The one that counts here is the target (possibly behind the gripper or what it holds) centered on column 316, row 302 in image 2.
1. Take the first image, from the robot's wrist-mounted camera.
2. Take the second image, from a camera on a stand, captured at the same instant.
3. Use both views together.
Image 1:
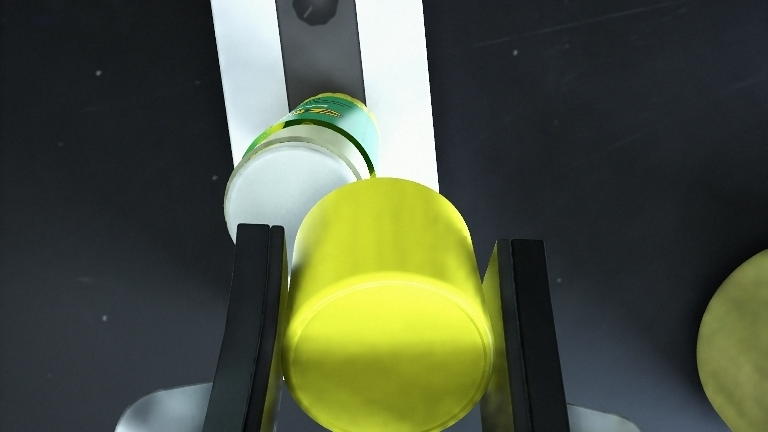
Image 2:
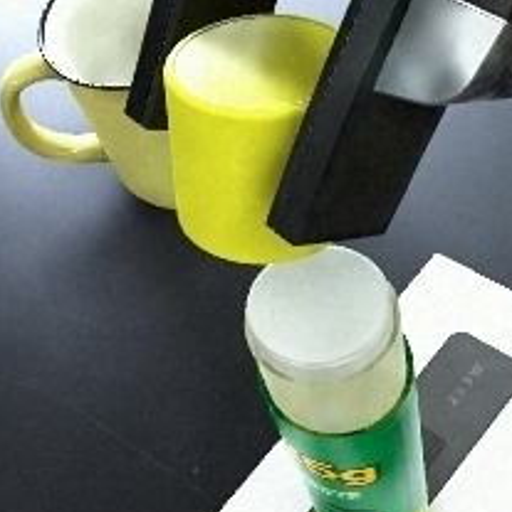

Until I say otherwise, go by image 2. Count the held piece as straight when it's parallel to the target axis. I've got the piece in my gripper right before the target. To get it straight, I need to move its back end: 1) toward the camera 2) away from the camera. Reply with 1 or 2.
1
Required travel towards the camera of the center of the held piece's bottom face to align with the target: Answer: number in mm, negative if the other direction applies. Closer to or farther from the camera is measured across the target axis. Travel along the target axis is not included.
+16.6
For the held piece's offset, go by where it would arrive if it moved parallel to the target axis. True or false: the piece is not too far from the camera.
False
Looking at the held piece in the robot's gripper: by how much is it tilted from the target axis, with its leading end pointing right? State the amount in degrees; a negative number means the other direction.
-13
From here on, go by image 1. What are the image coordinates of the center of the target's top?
x=293, y=214
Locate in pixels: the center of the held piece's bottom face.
x=383, y=257
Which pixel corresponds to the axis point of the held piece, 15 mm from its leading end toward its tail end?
x=385, y=307
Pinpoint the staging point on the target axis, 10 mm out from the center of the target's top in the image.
x=286, y=226
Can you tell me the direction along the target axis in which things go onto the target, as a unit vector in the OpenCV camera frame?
[0.00, -0.21, 0.98]
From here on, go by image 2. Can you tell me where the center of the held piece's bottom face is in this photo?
x=263, y=205
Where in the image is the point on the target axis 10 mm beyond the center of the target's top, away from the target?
x=307, y=271
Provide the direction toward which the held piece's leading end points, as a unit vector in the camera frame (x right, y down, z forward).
[0.12, 0.71, 0.69]
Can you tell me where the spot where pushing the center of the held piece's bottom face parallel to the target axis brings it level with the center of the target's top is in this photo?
x=272, y=234
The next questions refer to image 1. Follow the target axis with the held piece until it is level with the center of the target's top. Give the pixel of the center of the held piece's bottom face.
x=383, y=244
